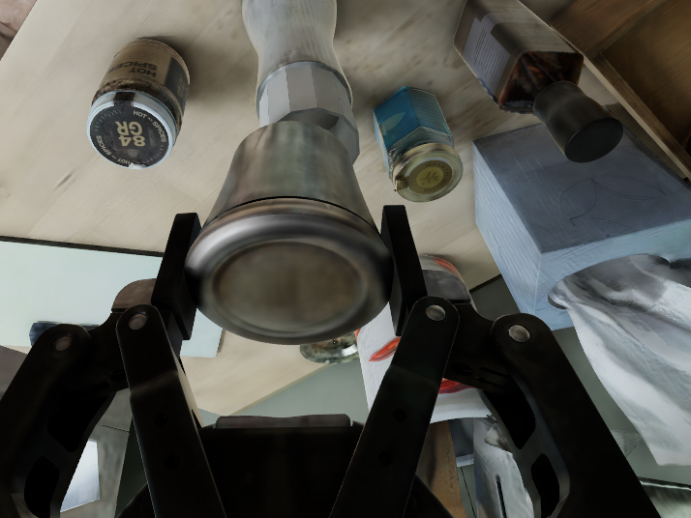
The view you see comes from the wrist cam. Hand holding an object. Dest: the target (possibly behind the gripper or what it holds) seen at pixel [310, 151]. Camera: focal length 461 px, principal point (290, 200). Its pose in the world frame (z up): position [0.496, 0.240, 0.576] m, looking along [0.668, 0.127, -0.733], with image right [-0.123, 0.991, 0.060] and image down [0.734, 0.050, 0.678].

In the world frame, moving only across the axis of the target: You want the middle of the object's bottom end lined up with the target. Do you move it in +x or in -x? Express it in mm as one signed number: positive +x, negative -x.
-1
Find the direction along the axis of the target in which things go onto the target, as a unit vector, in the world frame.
[0.00, 0.00, -1.00]
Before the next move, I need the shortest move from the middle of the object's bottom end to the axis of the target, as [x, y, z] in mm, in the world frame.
[-0.5, 9.0, 0.0]
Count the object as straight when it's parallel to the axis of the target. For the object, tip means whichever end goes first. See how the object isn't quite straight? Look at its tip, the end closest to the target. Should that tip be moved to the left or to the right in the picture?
Left
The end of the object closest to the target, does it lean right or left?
It leans right.
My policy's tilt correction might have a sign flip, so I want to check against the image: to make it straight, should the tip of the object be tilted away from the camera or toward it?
The tip should be tilted toward the camera.
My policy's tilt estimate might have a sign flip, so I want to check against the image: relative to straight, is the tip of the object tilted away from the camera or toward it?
The tip is tilted away from the camera.
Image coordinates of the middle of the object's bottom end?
(291, 171)
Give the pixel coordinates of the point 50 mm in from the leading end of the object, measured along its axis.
(289, 266)
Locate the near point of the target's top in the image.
(306, 107)
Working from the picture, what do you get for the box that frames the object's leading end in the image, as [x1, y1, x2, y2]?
[232, 119, 352, 215]
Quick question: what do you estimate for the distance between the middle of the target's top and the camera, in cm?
19.9 cm
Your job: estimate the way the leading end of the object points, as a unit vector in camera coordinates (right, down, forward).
[0.02, -0.66, 0.75]
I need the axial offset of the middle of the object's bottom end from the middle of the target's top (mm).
14 mm
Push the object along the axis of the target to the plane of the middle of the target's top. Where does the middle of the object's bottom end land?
(289, 150)
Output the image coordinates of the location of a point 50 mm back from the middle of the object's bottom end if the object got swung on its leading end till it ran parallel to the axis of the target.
(301, 268)
